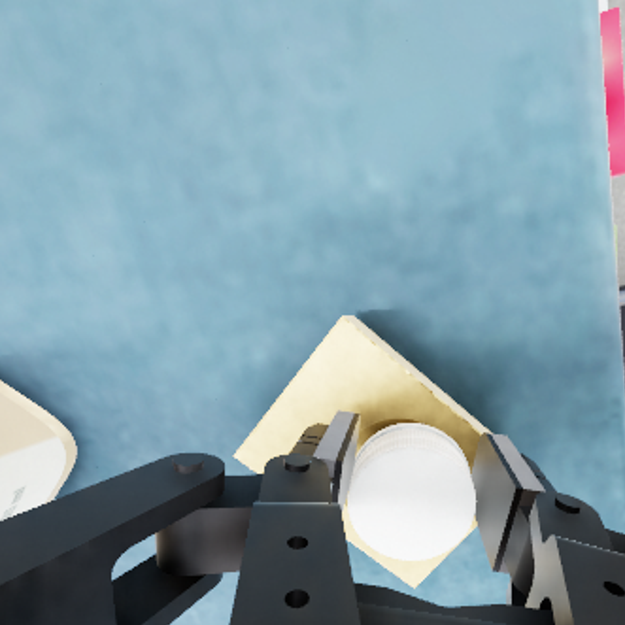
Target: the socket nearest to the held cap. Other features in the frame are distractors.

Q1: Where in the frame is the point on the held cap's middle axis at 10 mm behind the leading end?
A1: [410, 492]
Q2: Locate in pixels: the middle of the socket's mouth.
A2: [399, 478]
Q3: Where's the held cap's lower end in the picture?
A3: [410, 478]
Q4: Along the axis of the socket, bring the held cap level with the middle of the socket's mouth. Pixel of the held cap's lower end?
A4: [409, 474]
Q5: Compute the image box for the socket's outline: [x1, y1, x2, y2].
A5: [337, 418, 462, 534]
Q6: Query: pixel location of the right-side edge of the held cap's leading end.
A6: [469, 475]
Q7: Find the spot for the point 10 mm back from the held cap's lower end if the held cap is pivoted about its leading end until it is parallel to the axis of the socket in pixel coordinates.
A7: [411, 492]
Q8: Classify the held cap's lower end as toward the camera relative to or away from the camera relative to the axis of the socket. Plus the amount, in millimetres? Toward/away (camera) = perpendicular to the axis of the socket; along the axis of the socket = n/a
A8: 1.2 mm toward
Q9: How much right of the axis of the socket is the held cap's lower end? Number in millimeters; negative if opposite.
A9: 3.4
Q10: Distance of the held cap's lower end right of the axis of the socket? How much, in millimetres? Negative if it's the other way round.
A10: 3.4
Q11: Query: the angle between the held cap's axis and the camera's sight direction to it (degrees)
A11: 25
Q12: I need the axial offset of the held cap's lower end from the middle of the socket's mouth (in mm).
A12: 3.4
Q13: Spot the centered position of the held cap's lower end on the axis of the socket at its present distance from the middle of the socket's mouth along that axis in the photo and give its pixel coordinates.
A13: [399, 483]
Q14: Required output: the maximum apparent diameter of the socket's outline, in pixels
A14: 125
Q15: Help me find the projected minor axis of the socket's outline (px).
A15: 115
